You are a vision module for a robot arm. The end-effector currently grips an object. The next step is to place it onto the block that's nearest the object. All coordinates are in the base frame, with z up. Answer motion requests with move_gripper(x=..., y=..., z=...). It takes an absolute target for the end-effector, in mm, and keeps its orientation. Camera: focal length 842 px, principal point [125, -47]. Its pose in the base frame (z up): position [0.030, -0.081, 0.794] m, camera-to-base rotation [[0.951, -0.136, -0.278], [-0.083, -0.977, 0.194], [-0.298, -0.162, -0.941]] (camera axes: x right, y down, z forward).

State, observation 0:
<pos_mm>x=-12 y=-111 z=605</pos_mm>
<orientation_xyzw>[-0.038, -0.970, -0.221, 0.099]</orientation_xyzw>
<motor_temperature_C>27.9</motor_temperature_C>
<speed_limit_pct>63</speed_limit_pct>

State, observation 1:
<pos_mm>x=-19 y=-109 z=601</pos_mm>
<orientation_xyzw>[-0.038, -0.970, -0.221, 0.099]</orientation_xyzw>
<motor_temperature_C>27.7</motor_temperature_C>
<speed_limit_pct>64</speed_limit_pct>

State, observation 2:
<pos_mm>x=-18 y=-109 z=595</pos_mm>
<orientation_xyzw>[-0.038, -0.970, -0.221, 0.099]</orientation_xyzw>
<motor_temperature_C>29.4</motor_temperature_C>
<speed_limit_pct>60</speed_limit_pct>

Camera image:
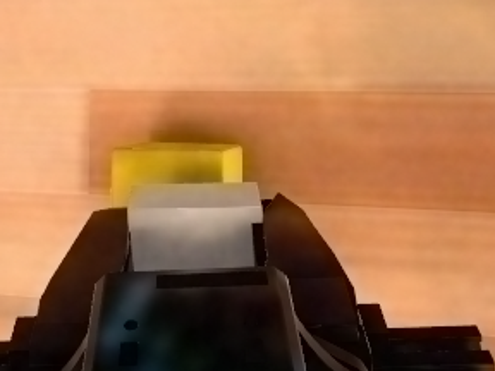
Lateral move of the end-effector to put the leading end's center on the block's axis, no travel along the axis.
move_gripper(x=-28, y=-102, z=595)
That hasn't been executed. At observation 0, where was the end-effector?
x=-12 y=-111 z=605
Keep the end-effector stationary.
move_gripper(x=-18, y=-109, z=595)
